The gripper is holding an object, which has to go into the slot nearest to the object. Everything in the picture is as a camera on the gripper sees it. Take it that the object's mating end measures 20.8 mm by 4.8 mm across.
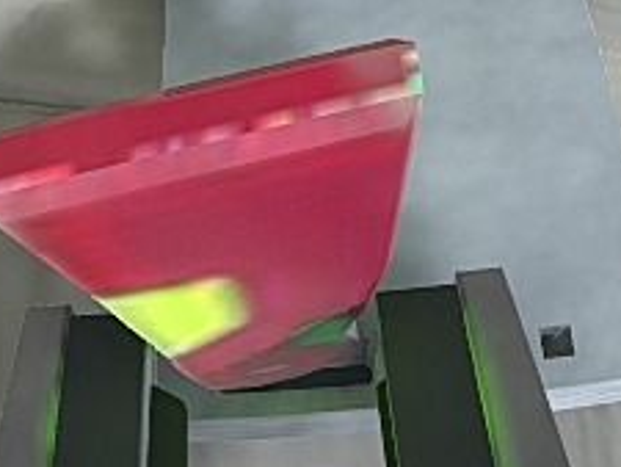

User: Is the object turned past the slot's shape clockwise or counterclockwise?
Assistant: counterclockwise
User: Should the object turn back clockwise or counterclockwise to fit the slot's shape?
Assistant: clockwise
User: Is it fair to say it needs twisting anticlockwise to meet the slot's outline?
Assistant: No
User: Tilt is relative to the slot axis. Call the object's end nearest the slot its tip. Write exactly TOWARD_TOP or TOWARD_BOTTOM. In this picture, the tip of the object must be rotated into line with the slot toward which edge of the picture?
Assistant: TOWARD_BOTTOM
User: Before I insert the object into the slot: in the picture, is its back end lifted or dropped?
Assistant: Dropped
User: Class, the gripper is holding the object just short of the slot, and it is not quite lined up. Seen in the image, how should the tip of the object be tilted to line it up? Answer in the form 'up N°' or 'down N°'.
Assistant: down 3°
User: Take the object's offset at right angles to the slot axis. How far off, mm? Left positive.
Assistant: 2 mm
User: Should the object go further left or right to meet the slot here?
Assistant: right
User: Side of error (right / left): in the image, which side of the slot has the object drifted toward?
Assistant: Left
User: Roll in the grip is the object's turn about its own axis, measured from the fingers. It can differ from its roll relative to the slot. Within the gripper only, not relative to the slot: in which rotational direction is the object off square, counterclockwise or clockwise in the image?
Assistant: Counterclockwise
